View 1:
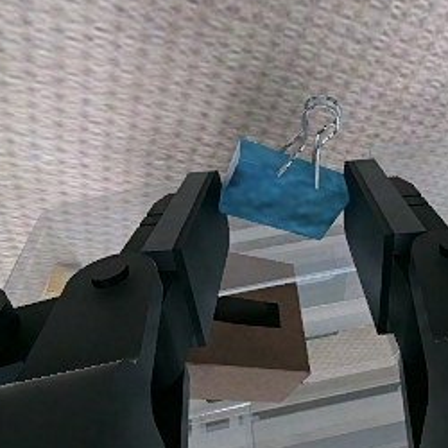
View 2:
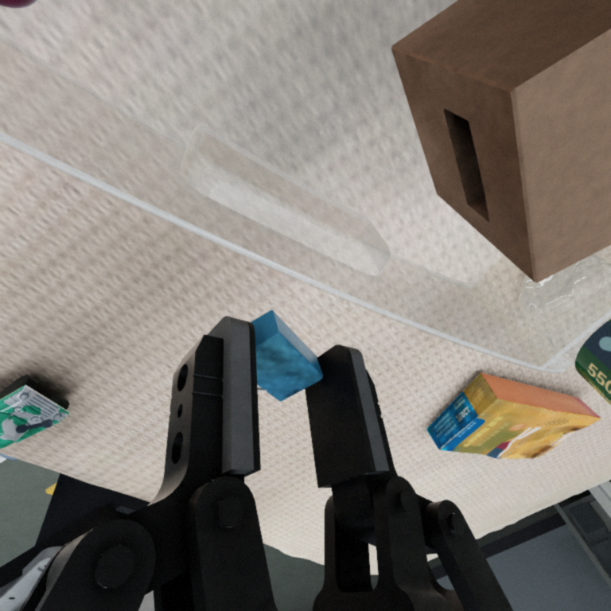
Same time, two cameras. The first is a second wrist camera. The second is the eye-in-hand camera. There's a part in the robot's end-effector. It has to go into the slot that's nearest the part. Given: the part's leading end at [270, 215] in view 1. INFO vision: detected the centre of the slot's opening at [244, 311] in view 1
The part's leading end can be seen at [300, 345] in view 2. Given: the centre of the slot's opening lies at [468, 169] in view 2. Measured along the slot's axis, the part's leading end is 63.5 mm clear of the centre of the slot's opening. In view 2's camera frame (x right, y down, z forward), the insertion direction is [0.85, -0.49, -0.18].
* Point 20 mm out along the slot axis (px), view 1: [262, 283]
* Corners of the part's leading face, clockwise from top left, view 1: [219, 189], [316, 218], [319, 241], [216, 212]
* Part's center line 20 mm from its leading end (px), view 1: [303, 156]
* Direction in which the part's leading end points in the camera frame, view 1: [-0.41, 0.69, 0.60]
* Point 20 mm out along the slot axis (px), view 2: [399, 209]
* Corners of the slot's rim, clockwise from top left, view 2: [442, 107], [469, 121], [490, 224], [467, 204]
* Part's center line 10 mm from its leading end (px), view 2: [272, 361]
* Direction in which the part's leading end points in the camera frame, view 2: [0.85, -0.49, -0.17]
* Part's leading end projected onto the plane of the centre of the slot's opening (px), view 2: [502, 234]
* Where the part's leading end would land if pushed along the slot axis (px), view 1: [205, 333]

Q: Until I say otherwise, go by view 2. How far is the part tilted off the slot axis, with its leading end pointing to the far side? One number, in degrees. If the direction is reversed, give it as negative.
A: 1

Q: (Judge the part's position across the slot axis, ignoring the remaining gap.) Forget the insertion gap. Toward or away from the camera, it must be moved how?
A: Toward the camera

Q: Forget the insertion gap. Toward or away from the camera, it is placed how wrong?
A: Too far away from the camera

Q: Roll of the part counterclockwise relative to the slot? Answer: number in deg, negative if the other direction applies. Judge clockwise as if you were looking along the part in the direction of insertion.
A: -4

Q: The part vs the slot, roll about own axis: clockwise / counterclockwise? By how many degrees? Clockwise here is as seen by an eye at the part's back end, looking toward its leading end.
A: 4° clockwise
